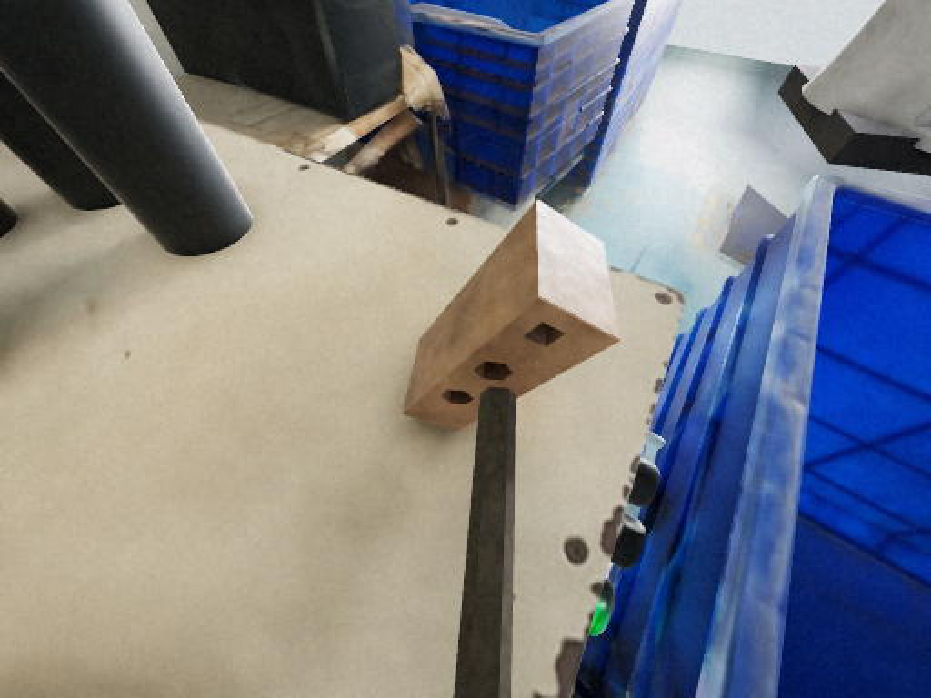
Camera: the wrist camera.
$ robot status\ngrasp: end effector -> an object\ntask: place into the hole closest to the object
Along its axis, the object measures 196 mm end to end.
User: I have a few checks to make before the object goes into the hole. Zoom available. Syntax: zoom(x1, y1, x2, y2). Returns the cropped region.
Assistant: zoom(370, 310, 600, 540)
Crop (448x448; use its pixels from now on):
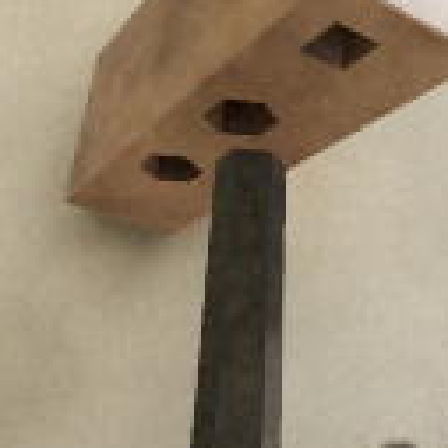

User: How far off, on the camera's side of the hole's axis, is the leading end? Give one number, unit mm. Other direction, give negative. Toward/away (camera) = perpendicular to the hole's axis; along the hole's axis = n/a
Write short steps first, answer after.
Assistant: Leading end at [250, 164], hole at [240, 118]
Gap along the axis ≈ 12.5 mm
Pushed straight in, it lands at [255, 91]
Its miss has a component of 27.5 px closer to the camera
Scale that way ≈ 3.36 px/mm
Offset = 27.5 / 3.36 = 8.2 mm
Answer: 8.2

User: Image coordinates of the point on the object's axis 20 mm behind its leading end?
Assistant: [243, 306]

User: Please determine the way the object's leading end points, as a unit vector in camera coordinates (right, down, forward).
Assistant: [0.10, -0.81, 0.57]

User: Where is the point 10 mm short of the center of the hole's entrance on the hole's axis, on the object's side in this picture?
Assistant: [236, 173]

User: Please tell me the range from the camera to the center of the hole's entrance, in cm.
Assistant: 10.9 cm
